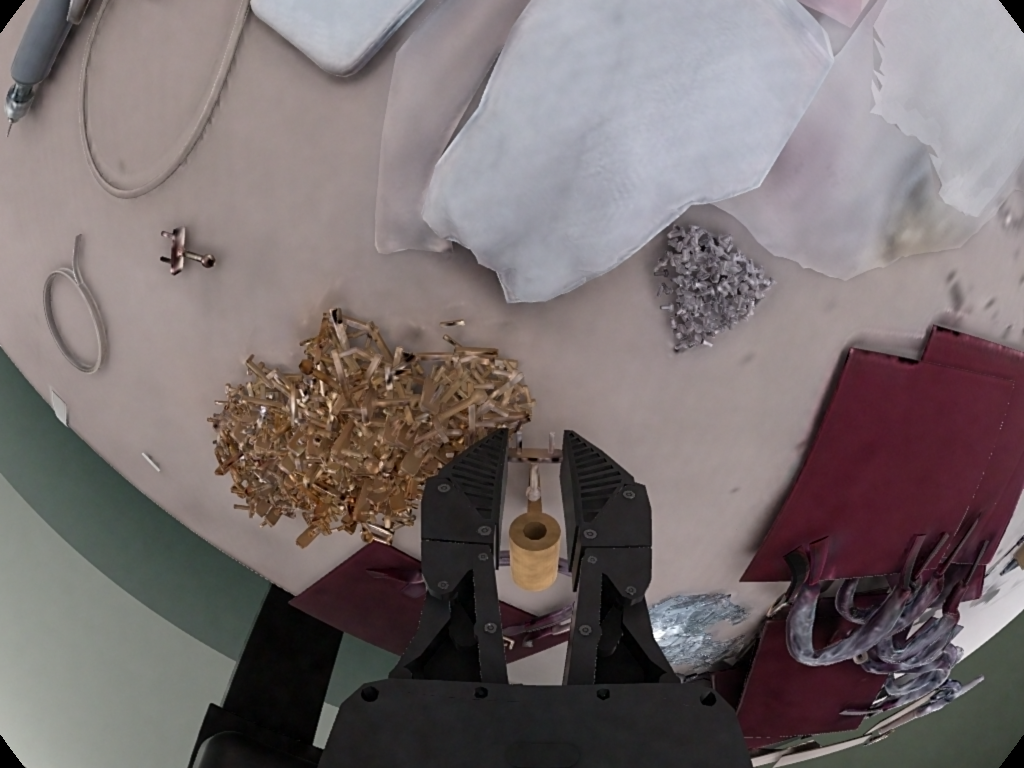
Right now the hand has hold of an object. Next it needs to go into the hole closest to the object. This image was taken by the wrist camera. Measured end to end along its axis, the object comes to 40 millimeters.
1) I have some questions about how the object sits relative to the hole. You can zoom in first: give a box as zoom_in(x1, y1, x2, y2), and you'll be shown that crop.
zoom_in(460, 440, 580, 560)
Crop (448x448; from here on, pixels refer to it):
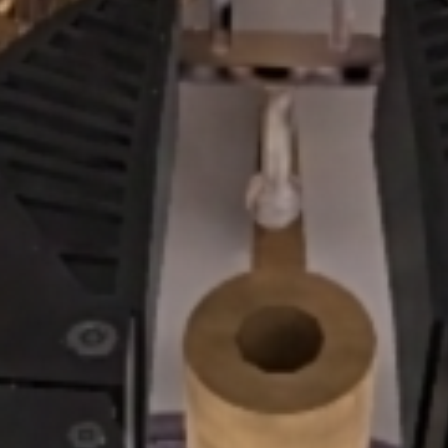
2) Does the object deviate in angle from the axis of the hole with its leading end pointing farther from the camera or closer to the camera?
Closer
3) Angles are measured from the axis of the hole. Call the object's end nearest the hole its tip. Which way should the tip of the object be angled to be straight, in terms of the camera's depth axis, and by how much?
Away from the camera, 6°
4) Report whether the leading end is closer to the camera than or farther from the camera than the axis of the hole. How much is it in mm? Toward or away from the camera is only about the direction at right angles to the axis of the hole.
Farther, 18.1 mm
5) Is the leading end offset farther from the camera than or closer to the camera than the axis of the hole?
Farther
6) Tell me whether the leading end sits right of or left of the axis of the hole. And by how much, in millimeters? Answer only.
Left, 1.0 mm
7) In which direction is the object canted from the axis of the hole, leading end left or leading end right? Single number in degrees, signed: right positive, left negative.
-1
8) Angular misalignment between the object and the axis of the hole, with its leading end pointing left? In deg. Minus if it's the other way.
1
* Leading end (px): x=274, y=219
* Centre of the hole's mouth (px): x=279, y=338
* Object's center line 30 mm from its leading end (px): x=280, y=39
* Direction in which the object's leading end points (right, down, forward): [0.00, 0.90, 0.43]
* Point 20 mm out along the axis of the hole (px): x=282, y=236
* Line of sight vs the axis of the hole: 39°
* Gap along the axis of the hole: 3.5 mm
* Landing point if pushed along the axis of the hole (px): x=274, y=236
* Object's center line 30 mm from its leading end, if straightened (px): x=276, y=54
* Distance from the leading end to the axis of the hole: 18.1 mm
